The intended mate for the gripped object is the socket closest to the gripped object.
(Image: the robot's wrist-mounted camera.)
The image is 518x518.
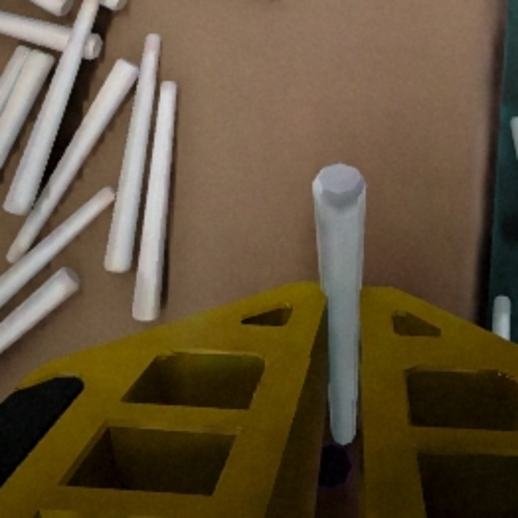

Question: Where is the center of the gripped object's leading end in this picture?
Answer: [343, 436]

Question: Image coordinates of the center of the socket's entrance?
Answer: [329, 466]

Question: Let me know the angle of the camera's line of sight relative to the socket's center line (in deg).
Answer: 32°

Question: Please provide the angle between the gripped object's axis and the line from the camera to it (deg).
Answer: 29°

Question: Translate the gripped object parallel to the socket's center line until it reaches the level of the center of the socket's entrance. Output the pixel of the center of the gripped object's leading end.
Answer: [343, 440]

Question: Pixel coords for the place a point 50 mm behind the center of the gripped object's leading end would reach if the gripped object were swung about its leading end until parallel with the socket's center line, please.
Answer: [337, 162]

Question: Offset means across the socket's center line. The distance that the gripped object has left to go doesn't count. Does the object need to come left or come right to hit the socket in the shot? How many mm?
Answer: Left, 2.2 mm

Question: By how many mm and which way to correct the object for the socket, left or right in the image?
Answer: 2.2 mm left

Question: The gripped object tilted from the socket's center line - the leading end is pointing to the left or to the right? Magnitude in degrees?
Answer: 0°

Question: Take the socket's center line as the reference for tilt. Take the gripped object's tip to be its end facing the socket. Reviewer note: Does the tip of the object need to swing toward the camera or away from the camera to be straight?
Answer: The tip needs to swing 5° toward the camera.

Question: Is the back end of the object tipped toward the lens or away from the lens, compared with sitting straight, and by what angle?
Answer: Toward the lens, 5°

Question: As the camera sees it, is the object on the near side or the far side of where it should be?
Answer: the far side

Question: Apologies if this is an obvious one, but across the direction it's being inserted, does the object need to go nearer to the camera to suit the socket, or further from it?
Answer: nearer
